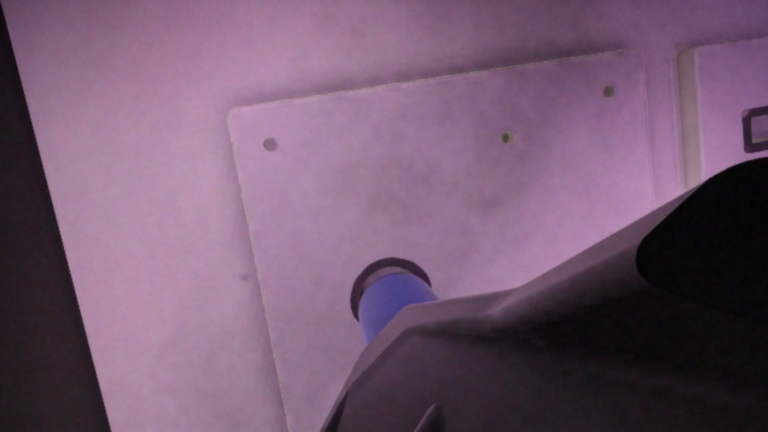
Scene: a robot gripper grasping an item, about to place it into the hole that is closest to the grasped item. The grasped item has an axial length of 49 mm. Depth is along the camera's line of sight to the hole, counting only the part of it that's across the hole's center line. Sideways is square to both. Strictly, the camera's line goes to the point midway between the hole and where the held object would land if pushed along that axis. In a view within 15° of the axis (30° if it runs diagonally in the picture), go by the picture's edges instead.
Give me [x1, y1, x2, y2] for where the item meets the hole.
[240, 190, 480, 430]
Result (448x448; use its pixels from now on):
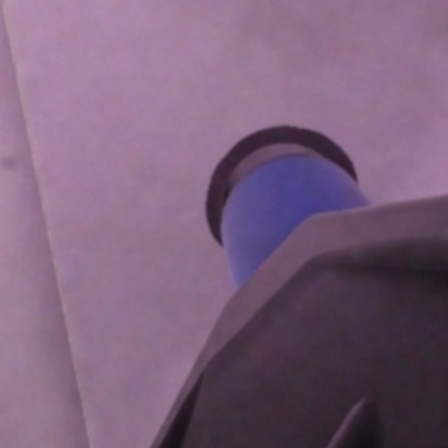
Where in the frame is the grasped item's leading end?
[294, 224]
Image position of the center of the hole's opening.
[282, 201]
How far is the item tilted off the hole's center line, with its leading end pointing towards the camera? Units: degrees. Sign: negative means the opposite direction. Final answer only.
-1
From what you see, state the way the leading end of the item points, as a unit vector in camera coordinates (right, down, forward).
[-0.12, -0.12, 0.99]
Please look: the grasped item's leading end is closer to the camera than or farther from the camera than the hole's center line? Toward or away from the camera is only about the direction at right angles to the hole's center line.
Closer
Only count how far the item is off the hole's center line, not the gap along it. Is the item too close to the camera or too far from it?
Too close
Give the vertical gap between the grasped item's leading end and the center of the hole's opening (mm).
32.9
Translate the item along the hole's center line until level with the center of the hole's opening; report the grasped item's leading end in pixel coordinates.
[257, 152]
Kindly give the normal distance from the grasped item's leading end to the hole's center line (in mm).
8.3
